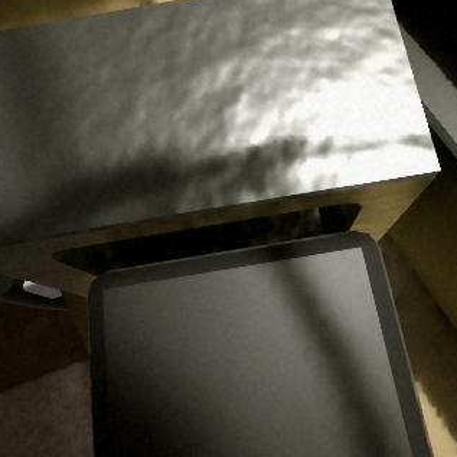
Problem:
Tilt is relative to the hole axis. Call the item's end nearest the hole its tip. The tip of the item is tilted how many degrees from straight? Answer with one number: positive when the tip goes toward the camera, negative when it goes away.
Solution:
-3°

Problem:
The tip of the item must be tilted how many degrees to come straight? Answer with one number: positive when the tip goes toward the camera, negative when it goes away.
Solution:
+3°

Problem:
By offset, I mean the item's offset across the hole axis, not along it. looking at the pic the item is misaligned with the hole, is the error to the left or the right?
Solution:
to the right

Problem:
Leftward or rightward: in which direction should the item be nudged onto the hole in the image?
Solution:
Leftward

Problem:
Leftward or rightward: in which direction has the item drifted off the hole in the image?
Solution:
Rightward
